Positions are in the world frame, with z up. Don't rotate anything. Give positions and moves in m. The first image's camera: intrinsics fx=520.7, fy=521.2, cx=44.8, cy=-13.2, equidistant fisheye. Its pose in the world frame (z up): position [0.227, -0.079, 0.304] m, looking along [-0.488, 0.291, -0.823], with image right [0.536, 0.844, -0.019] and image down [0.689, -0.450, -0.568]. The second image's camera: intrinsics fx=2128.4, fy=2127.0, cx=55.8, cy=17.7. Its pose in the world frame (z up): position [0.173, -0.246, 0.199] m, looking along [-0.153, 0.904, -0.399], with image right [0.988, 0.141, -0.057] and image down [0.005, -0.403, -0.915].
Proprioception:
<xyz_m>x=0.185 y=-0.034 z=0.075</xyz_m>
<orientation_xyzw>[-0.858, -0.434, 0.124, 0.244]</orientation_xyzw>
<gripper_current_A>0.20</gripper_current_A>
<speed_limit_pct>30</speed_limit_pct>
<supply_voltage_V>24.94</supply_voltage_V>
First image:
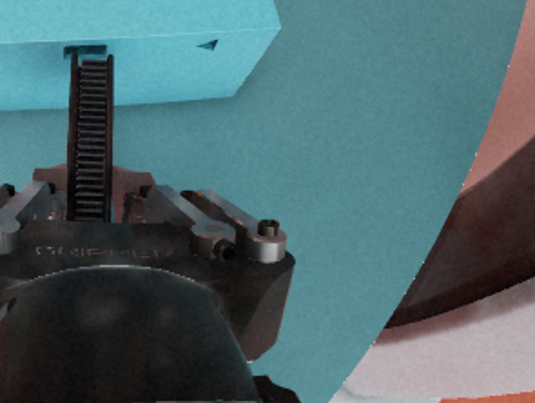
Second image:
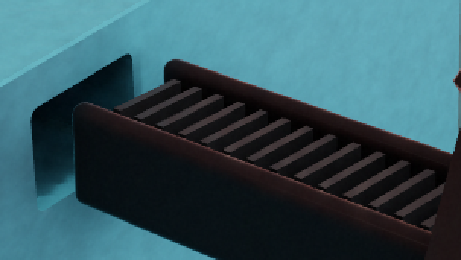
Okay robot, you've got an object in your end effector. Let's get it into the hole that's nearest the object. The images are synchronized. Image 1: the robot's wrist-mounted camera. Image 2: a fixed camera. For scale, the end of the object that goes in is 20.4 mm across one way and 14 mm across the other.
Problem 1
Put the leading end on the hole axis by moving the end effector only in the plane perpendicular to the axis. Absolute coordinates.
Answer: x=0.183 y=-0.037 z=0.075
